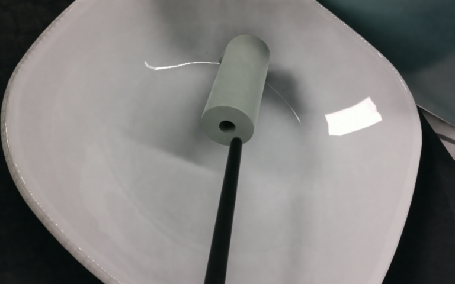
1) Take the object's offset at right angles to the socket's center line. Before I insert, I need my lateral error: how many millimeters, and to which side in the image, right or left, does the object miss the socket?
3.9 mm, right
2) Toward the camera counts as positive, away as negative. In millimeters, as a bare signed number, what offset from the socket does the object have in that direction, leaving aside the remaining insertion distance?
-1.3
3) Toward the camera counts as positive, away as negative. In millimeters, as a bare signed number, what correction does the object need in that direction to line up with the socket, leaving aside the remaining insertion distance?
1.3
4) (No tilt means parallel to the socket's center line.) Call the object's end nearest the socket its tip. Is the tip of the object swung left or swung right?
It's swung left.
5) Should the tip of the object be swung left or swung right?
It should be swung right.
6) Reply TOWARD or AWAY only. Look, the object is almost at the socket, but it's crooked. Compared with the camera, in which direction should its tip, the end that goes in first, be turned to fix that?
TOWARD
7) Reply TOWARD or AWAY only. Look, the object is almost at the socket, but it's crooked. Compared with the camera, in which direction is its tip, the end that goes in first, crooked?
AWAY
